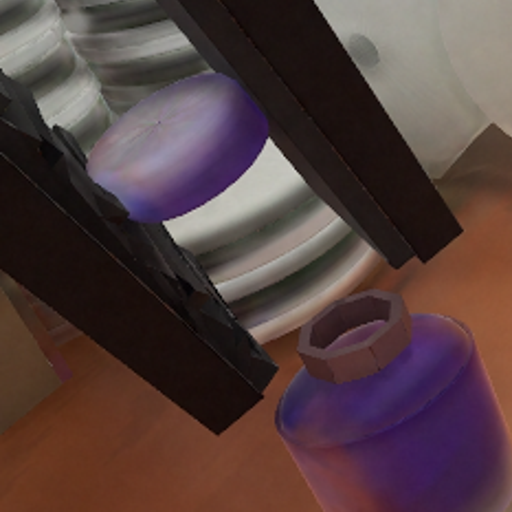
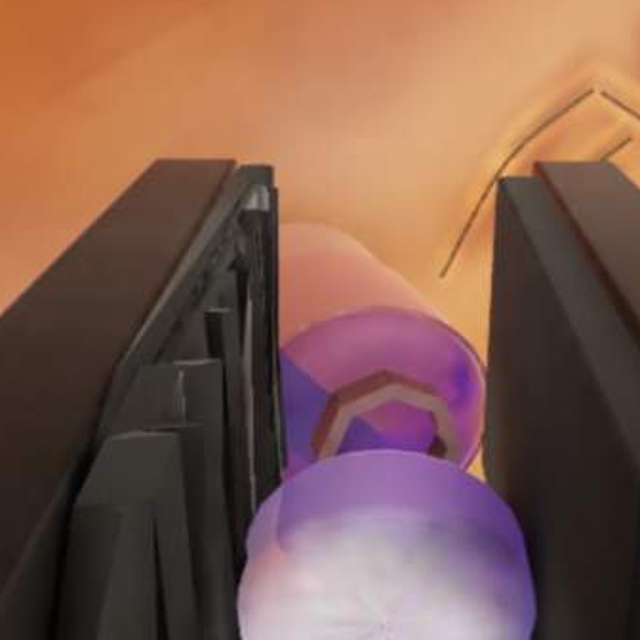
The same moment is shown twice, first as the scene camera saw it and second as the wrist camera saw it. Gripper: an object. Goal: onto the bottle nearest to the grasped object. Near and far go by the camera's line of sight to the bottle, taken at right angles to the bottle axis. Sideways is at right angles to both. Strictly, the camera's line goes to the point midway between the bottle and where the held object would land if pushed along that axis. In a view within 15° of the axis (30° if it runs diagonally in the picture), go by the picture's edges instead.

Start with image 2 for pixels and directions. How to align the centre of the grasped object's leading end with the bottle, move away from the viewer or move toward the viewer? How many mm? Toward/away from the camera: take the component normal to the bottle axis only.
7 mm away
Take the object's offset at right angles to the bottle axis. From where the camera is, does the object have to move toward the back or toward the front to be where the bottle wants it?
back
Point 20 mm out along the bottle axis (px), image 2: [461, 570]
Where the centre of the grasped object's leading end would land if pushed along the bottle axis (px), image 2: [320, 410]
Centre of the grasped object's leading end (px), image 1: [200, 168]
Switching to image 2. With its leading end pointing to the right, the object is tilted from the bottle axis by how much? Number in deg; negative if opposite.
15
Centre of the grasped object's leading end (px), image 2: [385, 547]
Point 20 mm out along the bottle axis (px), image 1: [283, 183]
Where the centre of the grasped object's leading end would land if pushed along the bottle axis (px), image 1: [287, 334]
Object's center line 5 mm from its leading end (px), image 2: [386, 599]
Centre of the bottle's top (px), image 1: [350, 322]
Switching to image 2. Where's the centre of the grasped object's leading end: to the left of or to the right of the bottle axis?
Left
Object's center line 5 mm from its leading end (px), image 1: [171, 136]
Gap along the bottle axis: 24 mm
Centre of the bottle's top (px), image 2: [392, 453]
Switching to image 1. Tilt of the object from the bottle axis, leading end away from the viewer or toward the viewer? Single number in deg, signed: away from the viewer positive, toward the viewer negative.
9
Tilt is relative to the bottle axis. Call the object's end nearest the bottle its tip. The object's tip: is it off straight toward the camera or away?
Away, by 9°.
